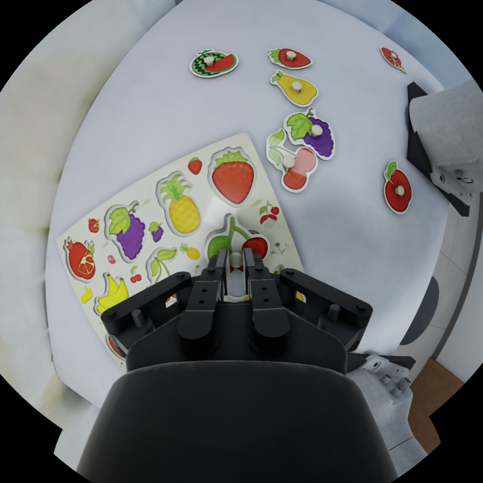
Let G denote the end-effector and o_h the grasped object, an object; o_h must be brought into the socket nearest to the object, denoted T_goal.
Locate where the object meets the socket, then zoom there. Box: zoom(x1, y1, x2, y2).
zoom(120, 170, 260, 310)
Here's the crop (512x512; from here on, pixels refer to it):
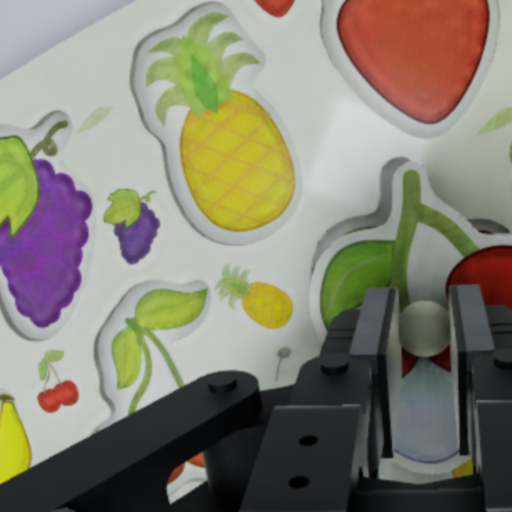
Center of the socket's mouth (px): [407, 304]
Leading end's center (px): [419, 326]
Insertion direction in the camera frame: [-0.01, -0.11, 0.99]
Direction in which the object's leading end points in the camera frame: [-0.02, -0.22, 0.98]
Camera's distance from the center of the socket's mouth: 19.7 cm
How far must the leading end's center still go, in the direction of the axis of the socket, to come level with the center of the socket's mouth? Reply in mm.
Can't tell exactly when looking along the axis: about 14 to 35 mm. A look from the side would help.
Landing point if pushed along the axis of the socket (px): [421, 307]
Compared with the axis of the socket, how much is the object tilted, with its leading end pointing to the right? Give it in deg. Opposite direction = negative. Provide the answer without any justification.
-0.1
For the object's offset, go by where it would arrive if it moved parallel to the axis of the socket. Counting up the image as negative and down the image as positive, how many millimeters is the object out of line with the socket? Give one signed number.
+0.8 mm
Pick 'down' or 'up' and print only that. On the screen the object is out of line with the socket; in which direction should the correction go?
up
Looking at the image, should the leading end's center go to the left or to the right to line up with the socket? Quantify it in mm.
3.9 mm left
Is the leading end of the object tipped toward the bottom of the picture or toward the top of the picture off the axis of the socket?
Up
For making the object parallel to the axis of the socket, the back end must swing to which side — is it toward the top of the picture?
Yes
